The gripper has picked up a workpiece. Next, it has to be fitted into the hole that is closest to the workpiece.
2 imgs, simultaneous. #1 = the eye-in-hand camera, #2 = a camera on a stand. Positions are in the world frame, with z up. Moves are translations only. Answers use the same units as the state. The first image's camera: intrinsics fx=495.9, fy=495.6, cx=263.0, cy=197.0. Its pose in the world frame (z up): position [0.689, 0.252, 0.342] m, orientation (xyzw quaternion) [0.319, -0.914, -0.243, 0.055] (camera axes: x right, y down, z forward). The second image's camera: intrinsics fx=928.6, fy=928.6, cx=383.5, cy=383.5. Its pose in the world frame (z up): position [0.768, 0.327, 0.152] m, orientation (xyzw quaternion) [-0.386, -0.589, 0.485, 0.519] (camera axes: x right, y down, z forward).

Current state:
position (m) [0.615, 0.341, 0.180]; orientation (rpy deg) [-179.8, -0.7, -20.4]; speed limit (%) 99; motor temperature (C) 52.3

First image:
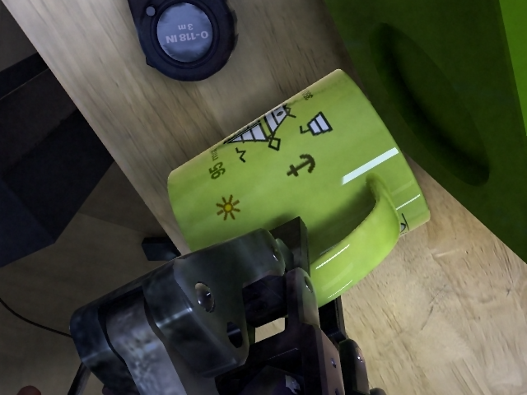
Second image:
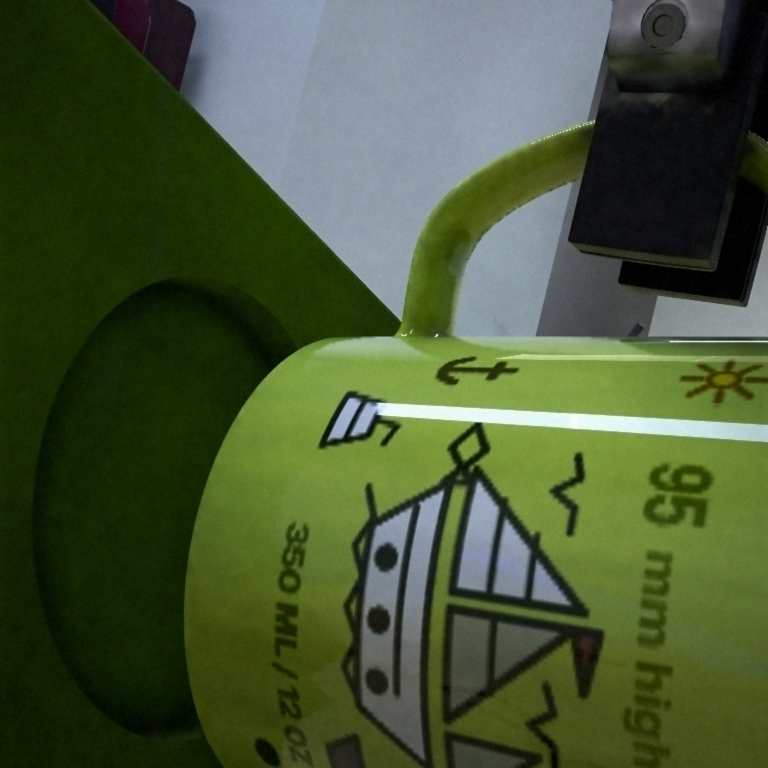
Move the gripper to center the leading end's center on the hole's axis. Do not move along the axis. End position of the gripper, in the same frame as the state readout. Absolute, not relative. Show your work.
Now at [0.615, 0.341, 0.180]
Move by [0.008, -0.005, 0.010]
x: 0.615 + 0.008 = 0.623
y: 0.341 - 0.005 = 0.336
z: 0.180 + 0.010 = 0.190
So: [0.623, 0.336, 0.190]
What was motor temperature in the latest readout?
52.3 C
